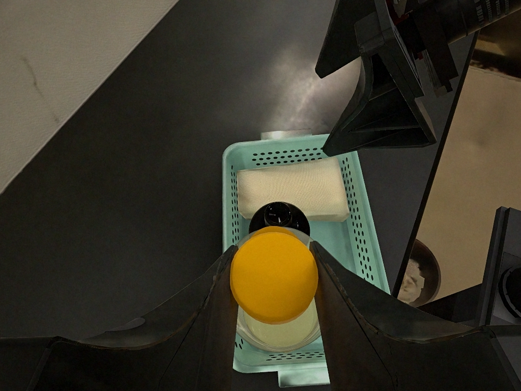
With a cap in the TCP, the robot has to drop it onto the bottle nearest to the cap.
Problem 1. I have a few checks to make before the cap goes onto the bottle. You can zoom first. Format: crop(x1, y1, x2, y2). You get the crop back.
crop(130, 150, 360, 380)
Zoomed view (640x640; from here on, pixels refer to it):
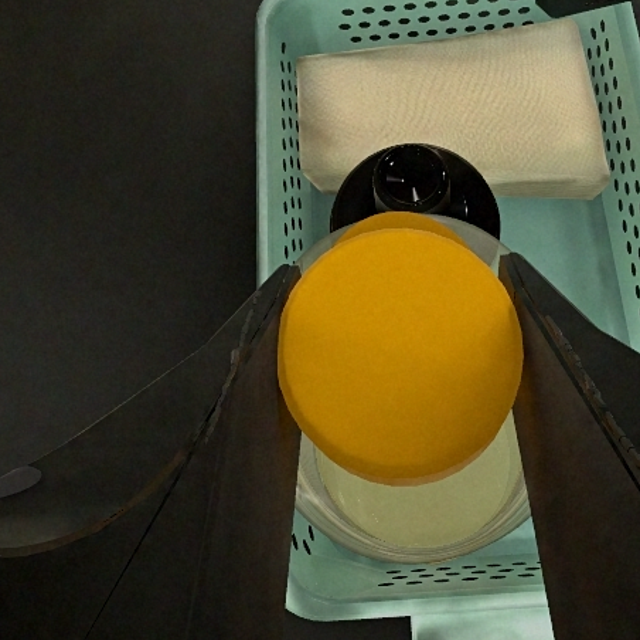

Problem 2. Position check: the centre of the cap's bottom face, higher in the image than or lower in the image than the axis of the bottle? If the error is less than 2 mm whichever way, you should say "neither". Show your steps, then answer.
Leading end at [401, 366], bottle at [397, 283]
Gap along the axis ≈ 17.8 mm
Pushed straight on, it lands at [405, 388]
Its miss has a component of 104.6 px toward the bottom of the picture
Scale that way ≈ 5.95 px/mm
Offset = 104.6 / 5.95 = 17.6 mm
Answer: lower

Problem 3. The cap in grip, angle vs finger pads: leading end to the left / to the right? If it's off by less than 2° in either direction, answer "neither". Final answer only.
neither

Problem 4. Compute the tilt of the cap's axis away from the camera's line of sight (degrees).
11

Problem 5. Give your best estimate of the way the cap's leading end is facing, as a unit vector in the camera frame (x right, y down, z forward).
[0.07, 0.44, 0.90]

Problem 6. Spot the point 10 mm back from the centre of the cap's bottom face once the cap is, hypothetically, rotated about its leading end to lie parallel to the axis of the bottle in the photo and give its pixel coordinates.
[398, 351]

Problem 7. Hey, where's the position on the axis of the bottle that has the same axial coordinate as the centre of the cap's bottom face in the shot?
[393, 250]
